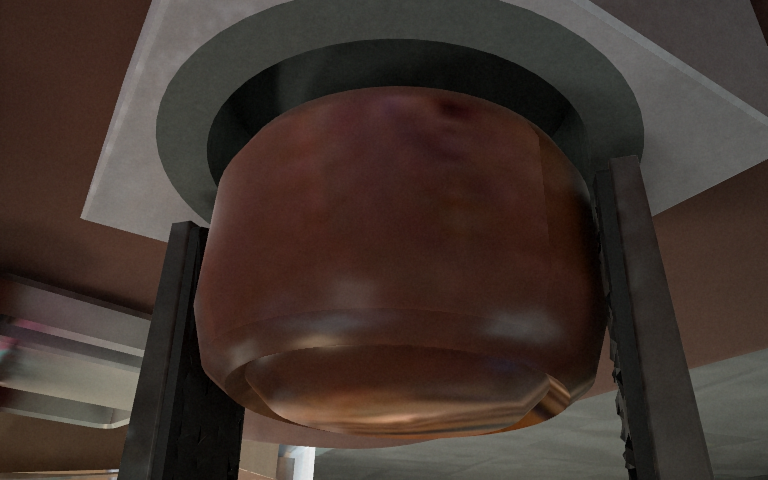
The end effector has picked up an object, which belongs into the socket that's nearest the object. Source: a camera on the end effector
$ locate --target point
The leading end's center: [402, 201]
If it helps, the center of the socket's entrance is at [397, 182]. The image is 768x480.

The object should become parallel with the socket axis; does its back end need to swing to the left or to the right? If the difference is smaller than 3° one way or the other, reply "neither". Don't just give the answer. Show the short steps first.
Leading end at [402, 201]
30 mm back along its center line: [397, 350]
If it were straight, that would be at [399, 350]
The difference has a component of 2.5 px to the left
At about 5.93 px/mm, that's 2.5 / 5.93 = 0.4 mm
Its back end leans asin(0.4 / 30) = 1° that way, so its leading end points to the right
Answer: neither

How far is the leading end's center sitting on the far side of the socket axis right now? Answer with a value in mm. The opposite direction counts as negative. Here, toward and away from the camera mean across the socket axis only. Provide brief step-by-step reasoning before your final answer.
Leading end at [402, 201], socket at [397, 182]
Gap along the axis ≈ 0.5 mm
Pushed straight in, it lands at [402, 199]
Its miss has a component of 16.6 px further from the camera
Scale that way ≈ 2.95 px/mm
Offset = 16.6 / 2.95 = 5.6 mm
Answer: 5.6

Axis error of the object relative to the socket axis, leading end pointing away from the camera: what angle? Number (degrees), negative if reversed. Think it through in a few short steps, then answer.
Leading end at [402, 201]
30 mm back along its center line: [397, 350]
If it were straight, that would be at [399, 350]
The difference has a component of 0.2 px nearer to the camera
At about 1.96 px/mm, that's 0.2 / 1.96 = 0.1 mm
Its back end leans asin(0.1 / 30) = 0° that way
Answer: 0
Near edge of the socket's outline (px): [398, 38]
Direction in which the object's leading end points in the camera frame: [0.04, -0.87, 0.49]
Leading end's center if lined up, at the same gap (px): [397, 184]
